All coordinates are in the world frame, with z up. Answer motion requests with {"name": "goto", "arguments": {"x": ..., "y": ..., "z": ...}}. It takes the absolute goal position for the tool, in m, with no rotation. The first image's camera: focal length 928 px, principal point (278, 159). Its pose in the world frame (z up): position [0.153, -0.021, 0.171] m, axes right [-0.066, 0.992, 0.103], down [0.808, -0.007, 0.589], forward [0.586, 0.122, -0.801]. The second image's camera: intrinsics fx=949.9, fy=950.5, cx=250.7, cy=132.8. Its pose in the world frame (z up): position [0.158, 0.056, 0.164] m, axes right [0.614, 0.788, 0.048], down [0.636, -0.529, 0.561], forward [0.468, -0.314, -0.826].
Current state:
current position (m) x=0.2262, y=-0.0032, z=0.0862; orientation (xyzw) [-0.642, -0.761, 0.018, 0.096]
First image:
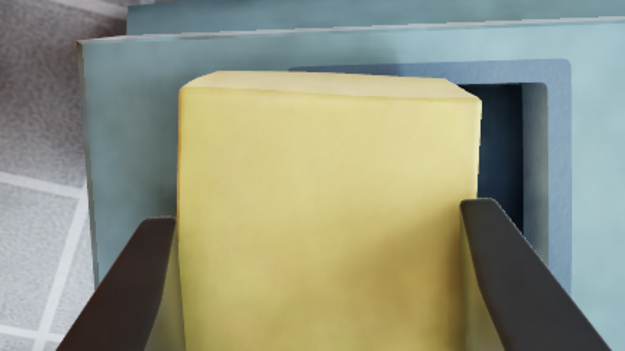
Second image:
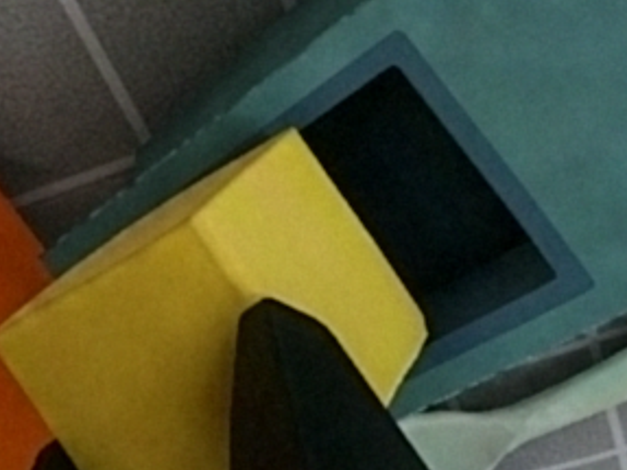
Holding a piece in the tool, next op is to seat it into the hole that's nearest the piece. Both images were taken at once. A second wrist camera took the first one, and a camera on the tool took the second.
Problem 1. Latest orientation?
[-0.642, -0.761, 0.018, 0.096]

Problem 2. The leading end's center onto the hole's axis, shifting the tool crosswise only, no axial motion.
{"name": "goto", "arguments": {"x": 0.2272, "y": 0.0125, "z": 0.0903}}
